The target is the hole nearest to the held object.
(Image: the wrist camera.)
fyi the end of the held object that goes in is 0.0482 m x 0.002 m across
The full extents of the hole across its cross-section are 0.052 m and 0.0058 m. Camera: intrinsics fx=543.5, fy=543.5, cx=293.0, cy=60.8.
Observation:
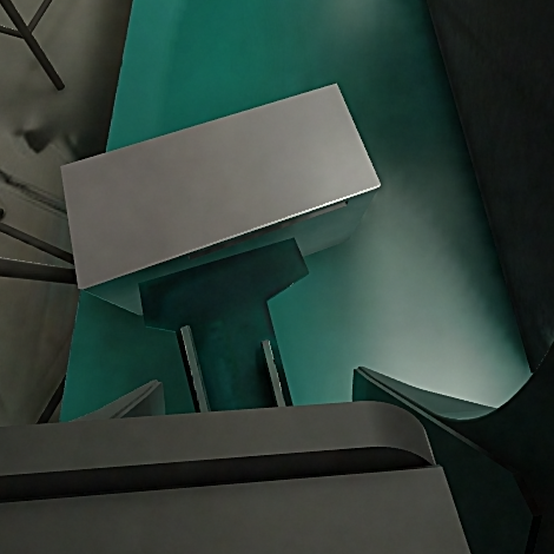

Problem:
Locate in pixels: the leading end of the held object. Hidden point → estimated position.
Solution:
(218, 258)

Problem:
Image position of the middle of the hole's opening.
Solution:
(270, 229)

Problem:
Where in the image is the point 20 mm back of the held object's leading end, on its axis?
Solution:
(236, 328)

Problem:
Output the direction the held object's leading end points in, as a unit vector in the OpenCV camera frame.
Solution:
[-0.32, -0.79, 0.52]

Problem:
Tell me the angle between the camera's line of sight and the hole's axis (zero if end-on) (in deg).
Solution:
78.0

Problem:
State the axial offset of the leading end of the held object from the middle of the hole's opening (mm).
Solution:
3.4

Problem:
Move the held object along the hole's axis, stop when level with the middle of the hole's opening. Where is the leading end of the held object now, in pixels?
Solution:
(215, 247)

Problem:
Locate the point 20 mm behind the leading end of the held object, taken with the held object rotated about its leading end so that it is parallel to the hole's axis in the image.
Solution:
(237, 328)

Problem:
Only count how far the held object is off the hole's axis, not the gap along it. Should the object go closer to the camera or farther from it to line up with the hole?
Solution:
Farther

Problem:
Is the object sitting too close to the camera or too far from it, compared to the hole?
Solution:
Too close

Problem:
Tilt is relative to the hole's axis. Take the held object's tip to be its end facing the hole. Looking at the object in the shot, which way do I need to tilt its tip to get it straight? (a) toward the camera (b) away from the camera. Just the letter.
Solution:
a
